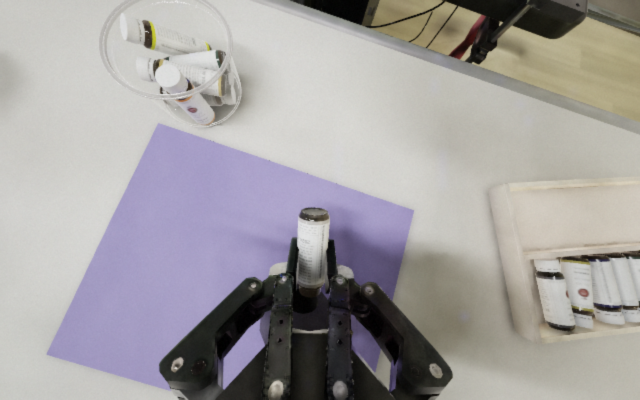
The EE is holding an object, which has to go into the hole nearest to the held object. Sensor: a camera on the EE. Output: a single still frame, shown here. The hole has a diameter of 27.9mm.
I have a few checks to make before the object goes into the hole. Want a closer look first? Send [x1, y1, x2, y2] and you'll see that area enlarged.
[230, 180, 390, 340]
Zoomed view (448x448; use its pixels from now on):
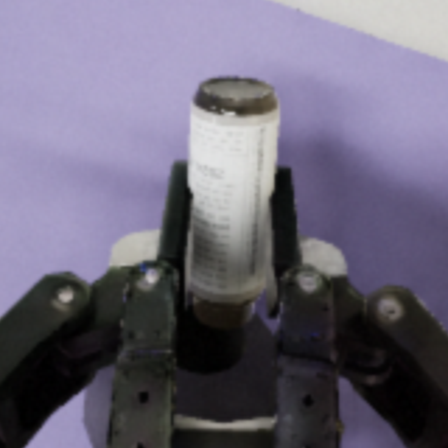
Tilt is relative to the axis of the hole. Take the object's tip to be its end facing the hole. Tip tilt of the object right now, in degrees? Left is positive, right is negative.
-6°
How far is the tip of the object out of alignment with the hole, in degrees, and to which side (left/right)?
6 degrees, right
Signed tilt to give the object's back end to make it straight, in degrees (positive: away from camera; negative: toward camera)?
-3°
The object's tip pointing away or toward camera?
toward
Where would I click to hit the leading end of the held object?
x=224, y=308
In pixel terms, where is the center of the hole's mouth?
x=202, y=336
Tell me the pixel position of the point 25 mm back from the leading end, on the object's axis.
x=228, y=234
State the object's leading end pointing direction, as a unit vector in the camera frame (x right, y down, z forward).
[-0.06, 0.97, 0.25]
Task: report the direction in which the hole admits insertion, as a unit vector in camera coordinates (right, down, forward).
[-0.16, 0.94, 0.31]
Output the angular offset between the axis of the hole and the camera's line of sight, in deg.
47
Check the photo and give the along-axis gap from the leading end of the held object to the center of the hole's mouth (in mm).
12
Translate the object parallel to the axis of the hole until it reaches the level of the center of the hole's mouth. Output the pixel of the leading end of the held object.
x=218, y=338
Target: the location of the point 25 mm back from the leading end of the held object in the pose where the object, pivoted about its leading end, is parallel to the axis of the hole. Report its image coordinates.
x=236, y=238
